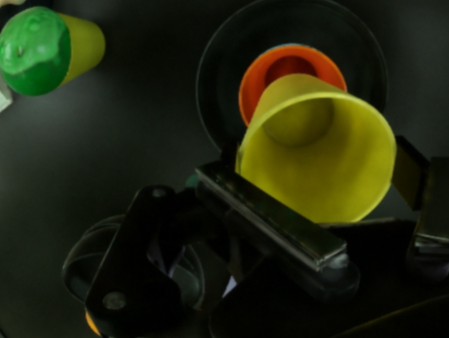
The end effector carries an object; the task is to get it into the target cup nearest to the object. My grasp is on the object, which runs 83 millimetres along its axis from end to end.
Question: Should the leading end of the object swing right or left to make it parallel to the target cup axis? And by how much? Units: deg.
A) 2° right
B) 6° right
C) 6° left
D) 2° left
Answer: B

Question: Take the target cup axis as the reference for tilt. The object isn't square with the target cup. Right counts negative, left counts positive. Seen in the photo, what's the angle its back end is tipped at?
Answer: -6°

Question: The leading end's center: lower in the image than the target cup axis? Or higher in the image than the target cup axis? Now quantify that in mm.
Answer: 6 mm lower

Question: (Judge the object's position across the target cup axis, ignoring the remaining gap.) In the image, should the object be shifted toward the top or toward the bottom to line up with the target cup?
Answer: Toward the top

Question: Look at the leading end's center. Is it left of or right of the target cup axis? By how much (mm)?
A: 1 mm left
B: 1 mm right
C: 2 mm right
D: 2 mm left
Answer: C

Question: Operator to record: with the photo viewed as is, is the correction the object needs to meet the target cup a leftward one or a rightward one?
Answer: Leftward

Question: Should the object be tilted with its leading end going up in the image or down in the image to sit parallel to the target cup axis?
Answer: down

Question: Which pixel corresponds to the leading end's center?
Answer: [296, 111]

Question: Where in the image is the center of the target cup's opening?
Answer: [293, 100]

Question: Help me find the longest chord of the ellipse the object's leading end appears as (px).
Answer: 79

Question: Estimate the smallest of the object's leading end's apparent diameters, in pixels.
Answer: 73

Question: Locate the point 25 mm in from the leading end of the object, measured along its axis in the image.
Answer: [302, 125]

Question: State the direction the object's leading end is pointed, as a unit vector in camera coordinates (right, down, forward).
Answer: [-0.05, -0.30, 0.95]

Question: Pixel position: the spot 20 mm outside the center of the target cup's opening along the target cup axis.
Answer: [293, 106]

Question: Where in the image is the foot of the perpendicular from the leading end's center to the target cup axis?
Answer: [293, 102]

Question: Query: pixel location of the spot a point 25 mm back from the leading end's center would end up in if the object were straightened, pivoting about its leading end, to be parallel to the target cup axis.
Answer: [298, 121]

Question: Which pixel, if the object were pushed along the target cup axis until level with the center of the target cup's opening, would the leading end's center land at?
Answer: [296, 109]

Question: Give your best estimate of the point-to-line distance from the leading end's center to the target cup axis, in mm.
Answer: 7
